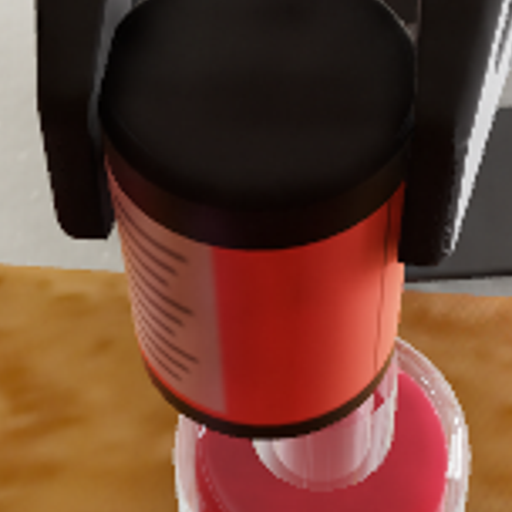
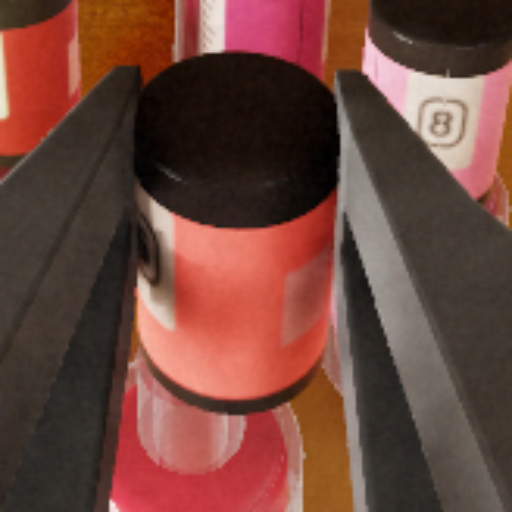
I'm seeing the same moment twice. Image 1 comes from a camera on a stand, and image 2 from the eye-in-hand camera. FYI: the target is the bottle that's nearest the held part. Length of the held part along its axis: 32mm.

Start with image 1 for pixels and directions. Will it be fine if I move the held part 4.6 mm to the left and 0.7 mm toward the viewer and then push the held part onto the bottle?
No. That move goes the wrong way. Shift the held part 4.6 mm to the right and 0.7 mm toward the viewer. Then guide it straight on.
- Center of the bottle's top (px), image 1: [322, 362]
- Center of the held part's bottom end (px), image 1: [266, 325]
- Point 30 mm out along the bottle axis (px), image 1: [324, 144]
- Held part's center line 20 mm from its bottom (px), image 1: [262, 177]
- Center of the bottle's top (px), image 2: [191, 358]
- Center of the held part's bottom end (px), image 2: [232, 330]
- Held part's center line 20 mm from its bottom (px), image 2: [235, 197]
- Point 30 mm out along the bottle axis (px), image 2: [193, 157]
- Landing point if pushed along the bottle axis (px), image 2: [231, 361]
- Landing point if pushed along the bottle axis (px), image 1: [268, 356]
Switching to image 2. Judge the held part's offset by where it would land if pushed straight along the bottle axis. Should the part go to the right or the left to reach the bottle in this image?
The left
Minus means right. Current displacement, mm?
-4.7 mm
